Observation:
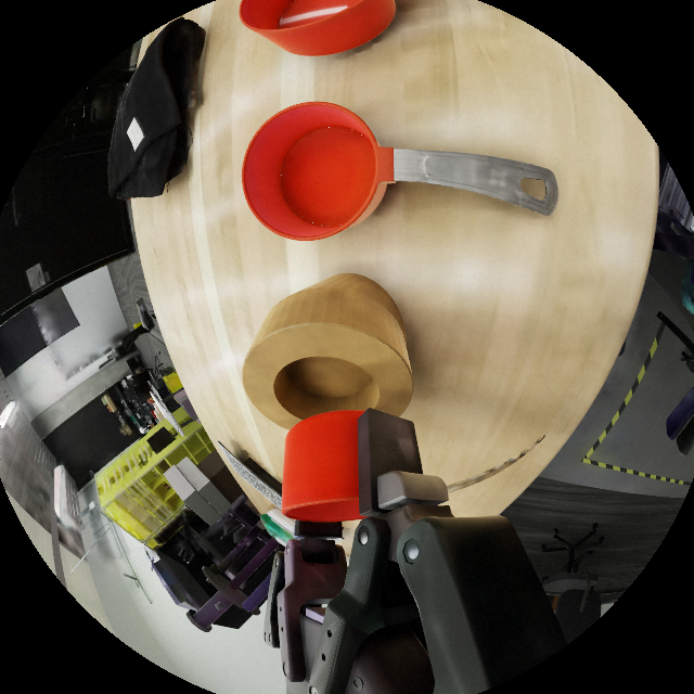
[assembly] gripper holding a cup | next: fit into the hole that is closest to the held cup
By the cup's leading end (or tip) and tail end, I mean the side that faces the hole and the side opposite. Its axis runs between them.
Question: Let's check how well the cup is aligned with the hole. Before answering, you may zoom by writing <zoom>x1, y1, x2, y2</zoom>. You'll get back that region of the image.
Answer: <zoom>180, 260, 450, 530</zoom>
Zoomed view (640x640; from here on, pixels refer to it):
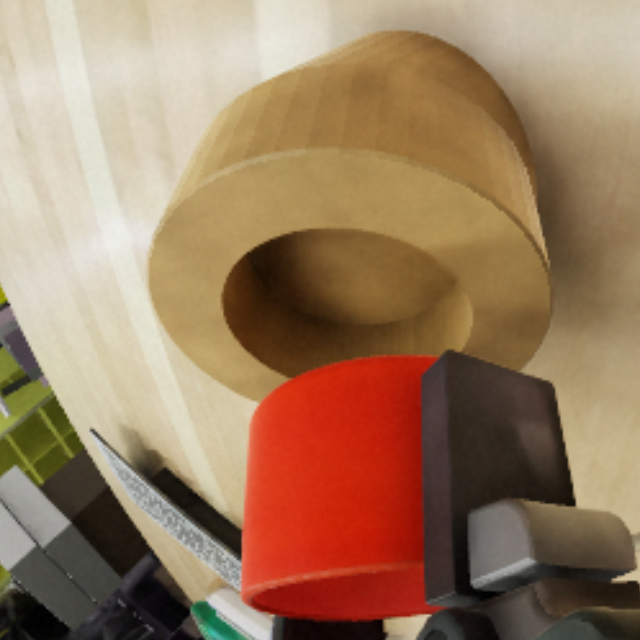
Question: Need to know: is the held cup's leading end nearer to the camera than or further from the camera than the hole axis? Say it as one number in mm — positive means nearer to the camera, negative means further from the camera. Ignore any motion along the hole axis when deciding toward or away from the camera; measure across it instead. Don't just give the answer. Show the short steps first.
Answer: Leading end at (382, 418), hole at (345, 322)
Gap along the axis ≈ 20.2 mm
Pushed straight in, it lands at (386, 337)
Its miss has a component of 11.1 px further from the camera
Scale that way ≈ 2.95 px/mm
Offset = 11.1 / 2.95 = 3.8 mm
Final answer: -3.8
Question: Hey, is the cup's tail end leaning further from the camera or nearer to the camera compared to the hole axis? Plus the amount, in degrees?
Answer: Further, 4°
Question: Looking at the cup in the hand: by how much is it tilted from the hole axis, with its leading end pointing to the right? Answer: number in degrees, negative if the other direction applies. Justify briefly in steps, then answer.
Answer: Leading end at (382, 418)
30 mm back along its center line: (399, 569)
If it were straight, that would be at (375, 566)
The difference has a component of 25.0 px to the right
At about 5.98 px/mm, that's 25.0 / 5.98 = 4.2 mm
Its tail end leans asin(4.2 / 30) = 8° that way, so its leading end points to the left
Final answer: -8
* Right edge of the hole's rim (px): (471, 331)
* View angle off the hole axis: 51°
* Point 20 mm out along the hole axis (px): (336, 403)
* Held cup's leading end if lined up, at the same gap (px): (336, 404)
